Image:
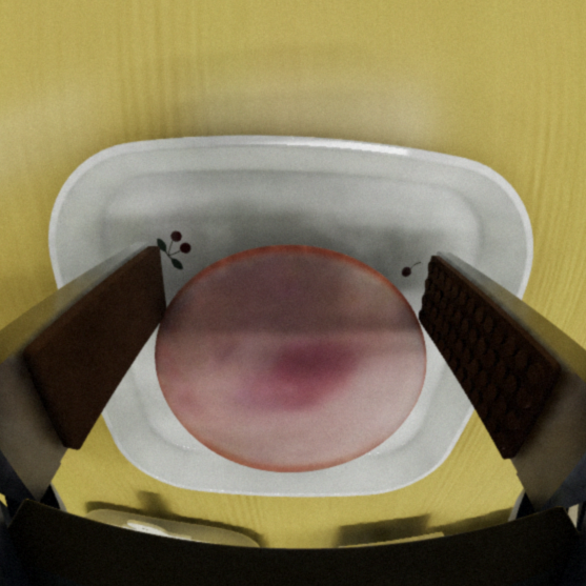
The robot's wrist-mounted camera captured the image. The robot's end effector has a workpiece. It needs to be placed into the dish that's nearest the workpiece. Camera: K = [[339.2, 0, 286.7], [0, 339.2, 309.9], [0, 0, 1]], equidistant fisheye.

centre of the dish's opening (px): (288, 386)
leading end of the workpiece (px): (290, 379)
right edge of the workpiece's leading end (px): (422, 376)
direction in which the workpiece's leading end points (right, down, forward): [0.01, -0.43, 0.90]
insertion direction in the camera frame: [0.00, -0.50, 0.87]
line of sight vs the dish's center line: 43°
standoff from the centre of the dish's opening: 0.0034 m
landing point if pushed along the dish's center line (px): (290, 372)
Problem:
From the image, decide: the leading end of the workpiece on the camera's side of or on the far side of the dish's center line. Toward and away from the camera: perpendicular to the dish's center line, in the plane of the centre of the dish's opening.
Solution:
camera's side
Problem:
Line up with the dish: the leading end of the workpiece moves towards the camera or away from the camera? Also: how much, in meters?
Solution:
away, 0.0059 m
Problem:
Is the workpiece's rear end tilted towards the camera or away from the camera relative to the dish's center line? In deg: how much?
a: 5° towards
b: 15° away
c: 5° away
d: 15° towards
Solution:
a
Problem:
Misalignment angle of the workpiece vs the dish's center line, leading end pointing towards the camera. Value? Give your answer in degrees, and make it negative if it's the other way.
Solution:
-5
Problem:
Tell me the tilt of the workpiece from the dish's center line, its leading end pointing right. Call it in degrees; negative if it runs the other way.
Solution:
0
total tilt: 5°
